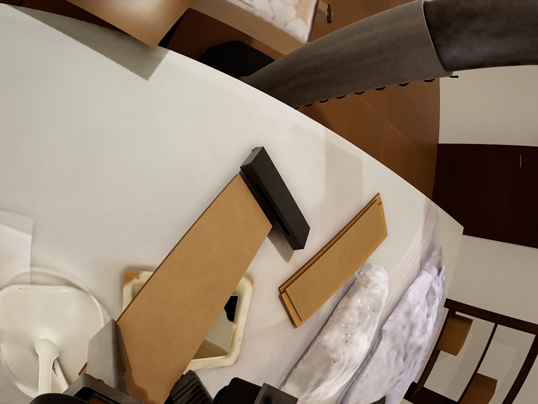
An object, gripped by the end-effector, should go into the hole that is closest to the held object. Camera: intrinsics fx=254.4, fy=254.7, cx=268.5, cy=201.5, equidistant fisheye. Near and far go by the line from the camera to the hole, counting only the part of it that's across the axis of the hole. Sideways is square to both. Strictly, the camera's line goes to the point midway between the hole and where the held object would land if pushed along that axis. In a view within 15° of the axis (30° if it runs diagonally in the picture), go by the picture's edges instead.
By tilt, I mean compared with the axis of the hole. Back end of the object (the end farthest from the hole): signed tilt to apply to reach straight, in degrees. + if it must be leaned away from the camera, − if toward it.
-5.2°
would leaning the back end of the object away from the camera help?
no
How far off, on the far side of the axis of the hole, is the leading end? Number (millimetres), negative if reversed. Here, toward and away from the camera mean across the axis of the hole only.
-0.8
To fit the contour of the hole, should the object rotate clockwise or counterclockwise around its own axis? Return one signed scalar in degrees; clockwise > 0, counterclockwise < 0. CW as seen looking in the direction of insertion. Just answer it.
-1.1
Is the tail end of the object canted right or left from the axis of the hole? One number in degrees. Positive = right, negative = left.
-4.2
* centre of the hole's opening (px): (273, 211)
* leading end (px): (255, 201)
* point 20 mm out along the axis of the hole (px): (266, 226)
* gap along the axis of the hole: 0.7 mm
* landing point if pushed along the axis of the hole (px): (255, 201)
